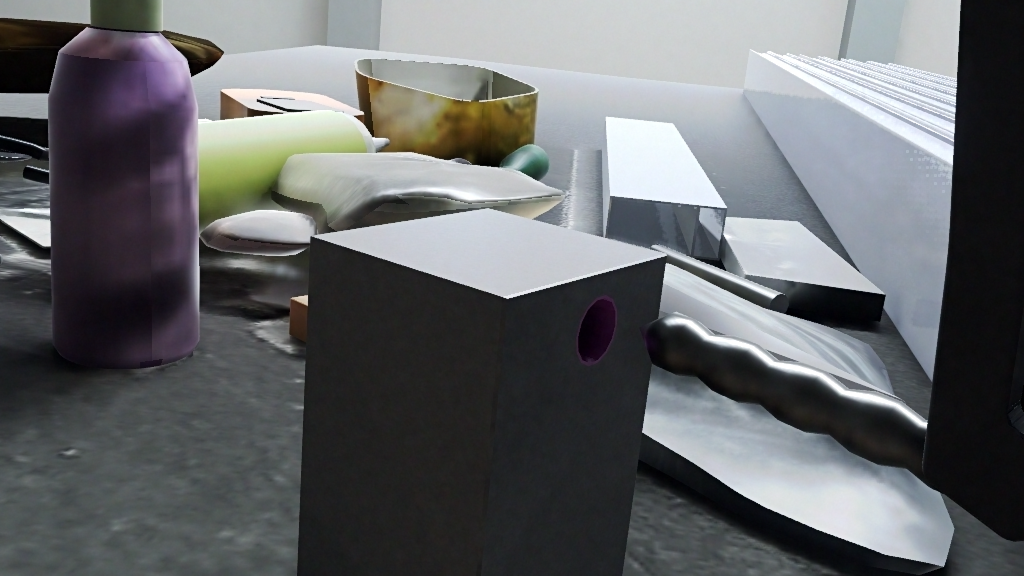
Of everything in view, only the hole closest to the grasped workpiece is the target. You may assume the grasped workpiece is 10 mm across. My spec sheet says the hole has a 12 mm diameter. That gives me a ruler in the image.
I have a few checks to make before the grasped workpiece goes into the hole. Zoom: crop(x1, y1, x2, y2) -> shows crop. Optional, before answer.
crop(550, 220, 840, 510)
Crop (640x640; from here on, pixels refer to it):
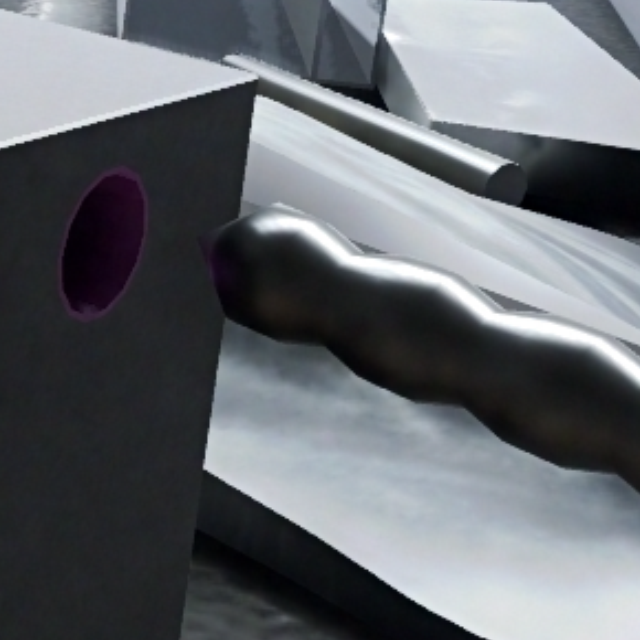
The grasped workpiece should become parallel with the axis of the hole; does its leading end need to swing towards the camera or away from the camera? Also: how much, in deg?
3° towards
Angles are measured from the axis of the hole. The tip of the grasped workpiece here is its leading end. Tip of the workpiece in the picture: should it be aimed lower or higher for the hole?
lower
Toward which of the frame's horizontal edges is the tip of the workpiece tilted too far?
Toward the top edge
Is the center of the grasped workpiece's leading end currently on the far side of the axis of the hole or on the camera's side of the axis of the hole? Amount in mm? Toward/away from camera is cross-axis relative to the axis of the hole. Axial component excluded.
1.2 mm to the far side
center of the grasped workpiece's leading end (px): (196, 237)
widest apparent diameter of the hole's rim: 148 px
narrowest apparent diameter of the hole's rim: 73 px
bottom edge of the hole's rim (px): (82, 315)
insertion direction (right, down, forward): [-0.78, -0.24, 0.58]
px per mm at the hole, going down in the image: 12.4
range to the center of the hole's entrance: 17.9 cm
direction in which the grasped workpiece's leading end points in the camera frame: [-0.72, -0.31, 0.62]
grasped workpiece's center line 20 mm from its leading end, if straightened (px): (427, 308)
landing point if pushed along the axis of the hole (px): (121, 214)
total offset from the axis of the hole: 3.0 mm
